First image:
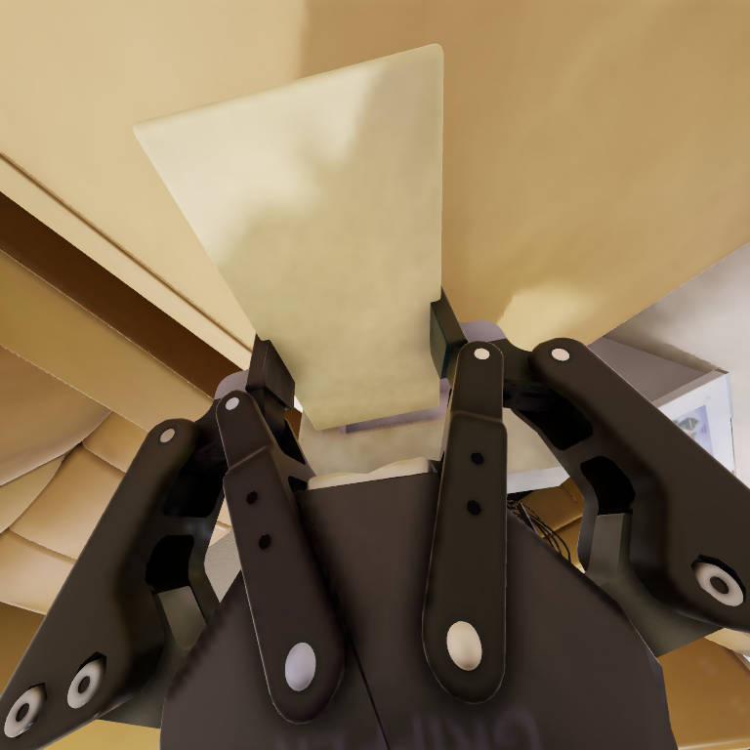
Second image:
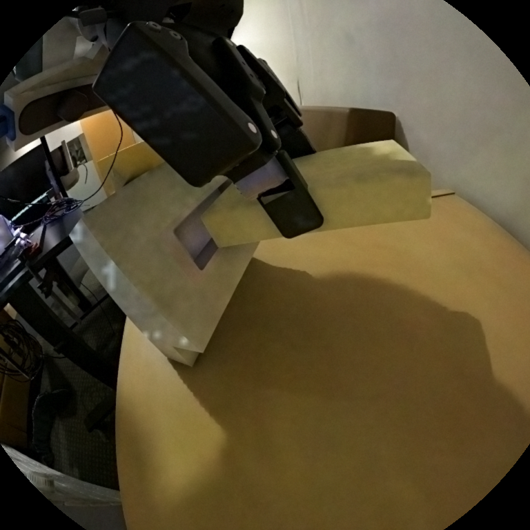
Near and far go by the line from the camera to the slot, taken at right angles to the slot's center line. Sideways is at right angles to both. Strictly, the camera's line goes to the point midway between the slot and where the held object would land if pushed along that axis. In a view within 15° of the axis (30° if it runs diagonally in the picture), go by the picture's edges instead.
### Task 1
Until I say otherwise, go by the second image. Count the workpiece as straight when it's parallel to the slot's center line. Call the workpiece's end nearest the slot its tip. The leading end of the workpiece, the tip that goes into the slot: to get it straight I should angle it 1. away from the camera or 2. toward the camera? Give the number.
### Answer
1
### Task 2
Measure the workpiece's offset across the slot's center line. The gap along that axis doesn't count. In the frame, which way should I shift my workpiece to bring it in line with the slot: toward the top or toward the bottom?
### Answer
bottom
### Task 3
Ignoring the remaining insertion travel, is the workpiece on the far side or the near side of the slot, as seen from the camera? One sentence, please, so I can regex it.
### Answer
It is on the far side.
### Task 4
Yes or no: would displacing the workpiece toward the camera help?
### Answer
Yes
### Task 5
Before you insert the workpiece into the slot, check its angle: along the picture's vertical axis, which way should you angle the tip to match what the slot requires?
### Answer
Down
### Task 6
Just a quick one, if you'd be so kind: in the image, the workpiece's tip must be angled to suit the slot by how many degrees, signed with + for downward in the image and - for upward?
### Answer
+3°
